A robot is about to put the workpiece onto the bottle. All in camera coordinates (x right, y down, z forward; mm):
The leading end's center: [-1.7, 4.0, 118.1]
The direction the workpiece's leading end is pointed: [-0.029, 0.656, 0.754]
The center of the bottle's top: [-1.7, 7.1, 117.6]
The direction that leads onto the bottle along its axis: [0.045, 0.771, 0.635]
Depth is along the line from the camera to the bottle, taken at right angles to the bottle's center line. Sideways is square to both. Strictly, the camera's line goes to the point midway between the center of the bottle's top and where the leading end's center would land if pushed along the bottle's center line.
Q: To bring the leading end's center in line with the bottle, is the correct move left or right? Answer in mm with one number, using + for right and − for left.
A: -0.2
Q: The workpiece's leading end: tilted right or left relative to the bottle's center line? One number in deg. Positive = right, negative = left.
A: -4
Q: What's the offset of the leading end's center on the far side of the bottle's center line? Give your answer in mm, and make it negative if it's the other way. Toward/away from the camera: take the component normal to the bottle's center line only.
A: 2.3
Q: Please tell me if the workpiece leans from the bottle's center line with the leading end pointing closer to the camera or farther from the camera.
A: Farther
